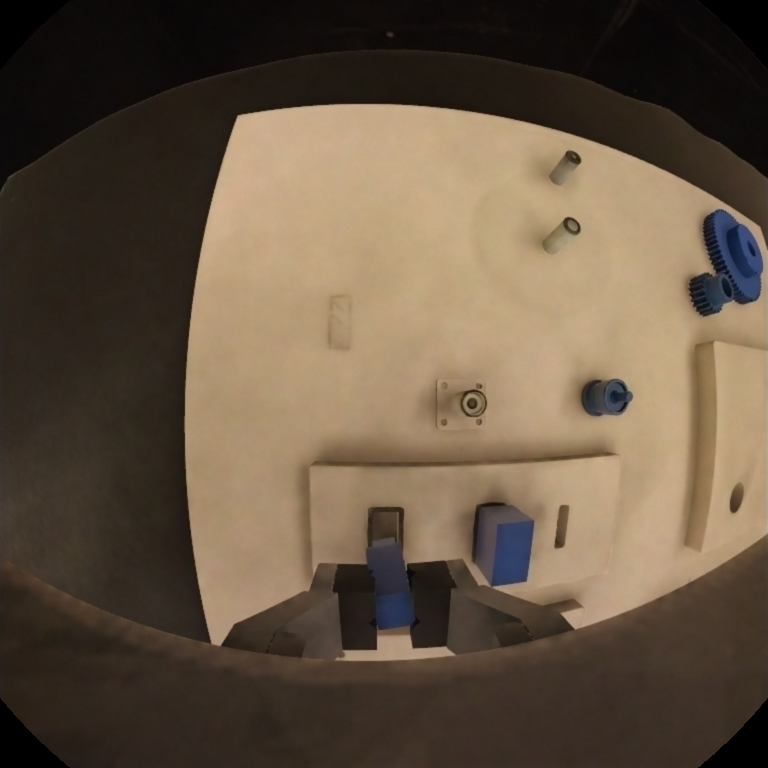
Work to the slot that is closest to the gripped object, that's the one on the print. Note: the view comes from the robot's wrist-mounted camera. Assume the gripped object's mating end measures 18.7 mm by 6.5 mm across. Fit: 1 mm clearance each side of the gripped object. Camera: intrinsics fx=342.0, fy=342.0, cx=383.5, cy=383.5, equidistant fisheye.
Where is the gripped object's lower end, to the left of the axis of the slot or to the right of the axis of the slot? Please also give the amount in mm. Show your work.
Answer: Leading end at (388, 566), slot at (385, 540)
Gap along the axis ≈ 11.7 mm
Pushed straight in, it lands at (387, 550)
Its miss has a component of 0.8 px to the right
Scale that way ≈ 3.04 px/mm
Offset = 0.8 / 3.04 = 0.3 mm
Answer: right, 0.3 mm
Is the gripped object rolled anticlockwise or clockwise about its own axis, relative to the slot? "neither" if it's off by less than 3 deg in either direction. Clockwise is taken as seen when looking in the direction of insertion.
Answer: anticlockwise
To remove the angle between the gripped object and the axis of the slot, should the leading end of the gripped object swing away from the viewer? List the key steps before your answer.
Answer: Leading end at (388, 566)
20 mm back along its center line: (392, 598)
If it were straight, that would be at (392, 600)
The difference has a component of 2.1 px toward the viewer
At about 3.23 px/mm, that's 2.1 / 3.23 = 0.7 mm
Its tail end leans asin(0.7 / 20) = 2° that way, so its leading end points away from the viewer
Answer: no
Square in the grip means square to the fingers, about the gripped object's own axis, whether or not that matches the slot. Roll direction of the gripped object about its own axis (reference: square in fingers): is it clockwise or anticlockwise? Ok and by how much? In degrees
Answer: anticlockwise, 10 deg
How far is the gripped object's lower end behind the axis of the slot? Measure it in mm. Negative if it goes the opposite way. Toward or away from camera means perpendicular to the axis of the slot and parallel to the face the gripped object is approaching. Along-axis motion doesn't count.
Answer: 3.8
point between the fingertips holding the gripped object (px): (390, 583)
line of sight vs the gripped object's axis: 25 deg
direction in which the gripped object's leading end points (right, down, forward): [-0.03, 0.10, 0.99]
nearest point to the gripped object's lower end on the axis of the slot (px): (386, 555)
